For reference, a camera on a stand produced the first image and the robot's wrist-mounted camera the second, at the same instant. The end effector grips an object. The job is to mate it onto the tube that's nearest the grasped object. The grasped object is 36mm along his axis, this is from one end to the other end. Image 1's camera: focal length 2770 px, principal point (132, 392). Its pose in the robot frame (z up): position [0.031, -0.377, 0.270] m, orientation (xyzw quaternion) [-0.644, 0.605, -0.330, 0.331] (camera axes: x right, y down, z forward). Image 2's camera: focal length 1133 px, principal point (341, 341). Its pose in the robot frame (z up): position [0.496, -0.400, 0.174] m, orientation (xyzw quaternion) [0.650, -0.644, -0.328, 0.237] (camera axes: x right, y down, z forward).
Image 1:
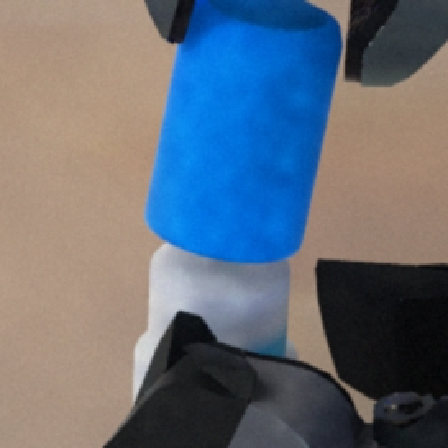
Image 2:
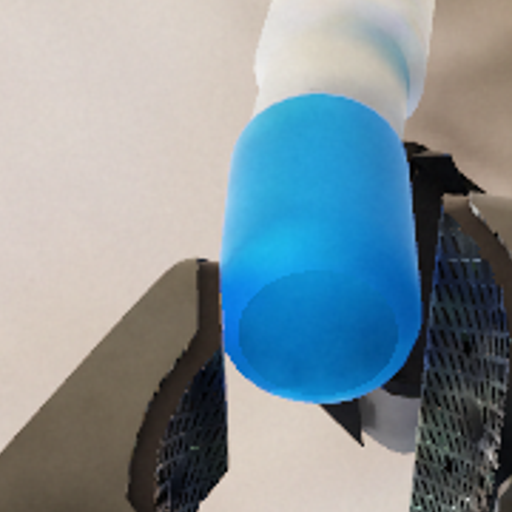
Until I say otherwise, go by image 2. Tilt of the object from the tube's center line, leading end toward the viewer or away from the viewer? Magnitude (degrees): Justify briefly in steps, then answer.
If it were straight, the object would be seen about 40° from end-on
It's seen about 30° from end-on
Its back end leans 40 - 30 = 10° toward the viewer, so its leading end points away from the viewer
Answer: Away, 10°
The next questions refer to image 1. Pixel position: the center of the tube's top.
(220, 261)
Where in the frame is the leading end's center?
(222, 229)
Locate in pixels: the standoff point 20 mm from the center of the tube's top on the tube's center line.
(226, 149)
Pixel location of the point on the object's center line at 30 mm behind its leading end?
(259, 46)
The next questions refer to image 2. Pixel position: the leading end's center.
(319, 173)
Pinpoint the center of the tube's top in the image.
(324, 145)
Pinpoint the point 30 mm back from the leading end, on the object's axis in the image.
(318, 303)
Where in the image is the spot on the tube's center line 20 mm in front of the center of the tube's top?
(304, 239)
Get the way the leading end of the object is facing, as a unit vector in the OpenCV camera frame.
[-0.01, -0.63, 0.78]
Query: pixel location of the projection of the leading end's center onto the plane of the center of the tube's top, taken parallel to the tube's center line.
(324, 146)
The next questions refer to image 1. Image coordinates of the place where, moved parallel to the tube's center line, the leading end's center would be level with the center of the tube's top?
(221, 262)
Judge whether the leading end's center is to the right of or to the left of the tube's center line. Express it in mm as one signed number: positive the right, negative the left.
0.1
